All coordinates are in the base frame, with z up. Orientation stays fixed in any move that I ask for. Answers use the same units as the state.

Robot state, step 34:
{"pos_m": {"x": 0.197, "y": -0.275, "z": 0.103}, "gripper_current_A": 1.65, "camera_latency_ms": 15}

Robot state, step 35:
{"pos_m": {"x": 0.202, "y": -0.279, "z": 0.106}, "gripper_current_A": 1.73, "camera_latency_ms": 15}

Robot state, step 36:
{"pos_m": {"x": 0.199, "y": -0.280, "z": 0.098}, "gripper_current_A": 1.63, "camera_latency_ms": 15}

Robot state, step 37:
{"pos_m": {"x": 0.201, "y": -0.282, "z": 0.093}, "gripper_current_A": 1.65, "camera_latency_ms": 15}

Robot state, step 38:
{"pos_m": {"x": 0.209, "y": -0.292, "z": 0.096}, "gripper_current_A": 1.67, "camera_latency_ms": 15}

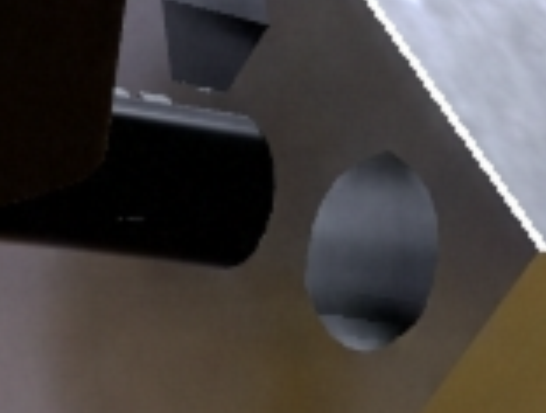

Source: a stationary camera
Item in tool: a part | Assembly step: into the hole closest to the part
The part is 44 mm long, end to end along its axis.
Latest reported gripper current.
1.67 A
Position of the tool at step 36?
{"x": 0.199, "y": -0.280, "z": 0.098}
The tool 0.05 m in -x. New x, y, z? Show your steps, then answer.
Now at {"x": 0.209, "y": -0.292, "z": 0.096}
Move by {"x": -0.050, "y": 0.000, "z": 0.000}
x: 0.209 - 0.050 = 0.159
y: -0.292 + 0.000 = -0.292
z: 0.096 + 0.000 = 0.096
=> {"x": 0.159, "y": -0.292, "z": 0.096}
